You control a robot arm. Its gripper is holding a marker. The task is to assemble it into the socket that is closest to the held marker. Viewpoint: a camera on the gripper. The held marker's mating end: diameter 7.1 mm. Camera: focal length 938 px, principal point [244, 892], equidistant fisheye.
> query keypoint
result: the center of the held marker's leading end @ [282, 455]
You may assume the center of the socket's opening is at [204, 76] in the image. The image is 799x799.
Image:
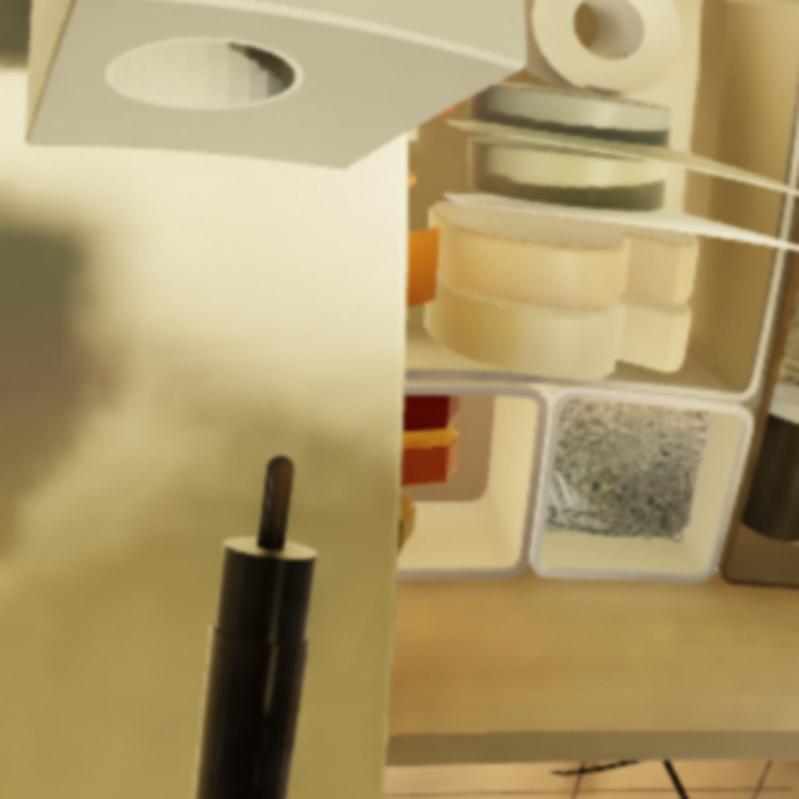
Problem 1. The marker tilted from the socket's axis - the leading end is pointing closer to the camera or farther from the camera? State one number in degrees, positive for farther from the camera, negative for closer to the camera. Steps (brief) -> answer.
If it were straight, the marker would be seen about 89° from end-on
It's seen about 95° from end-on
Its back end leans 95 - 89 = 6° farther from the camera, so its leading end points closer to the camera
Final answer: -6
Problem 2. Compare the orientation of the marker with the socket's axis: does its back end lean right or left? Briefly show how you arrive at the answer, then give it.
Leading end at [282, 455]
20 mm back along its center line: [247, 729]
If it were straight, that would be at [275, 741]
The difference has a component of 27.1 px left
At about 13.94 px/mm, that's 27.1 / 13.94 = 1.9 mm
Its back end leans asin(1.9 / 20) = 5° that way, so its leading end points right
Final answer: left
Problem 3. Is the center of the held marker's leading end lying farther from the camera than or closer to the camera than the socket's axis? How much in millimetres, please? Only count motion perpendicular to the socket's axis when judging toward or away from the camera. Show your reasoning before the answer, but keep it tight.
Leading end at [282, 455], socket at [204, 76]
Gap along the axis ≈ 27.5 mm
Pushed straight in, it lands at [288, 75]
Its miss has a component of 2.6 px closer to the camera
Scale that way ≈ 5.44 px/mm
Offset = 2.6 / 5.44 = 0.5 mm
Final answer: 0.5 mm closer
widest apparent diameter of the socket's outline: 183 px
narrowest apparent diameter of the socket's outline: 66 px
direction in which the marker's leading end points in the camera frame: [0.11, -0.84, -0.53]
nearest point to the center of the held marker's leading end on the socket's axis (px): [198, 454]
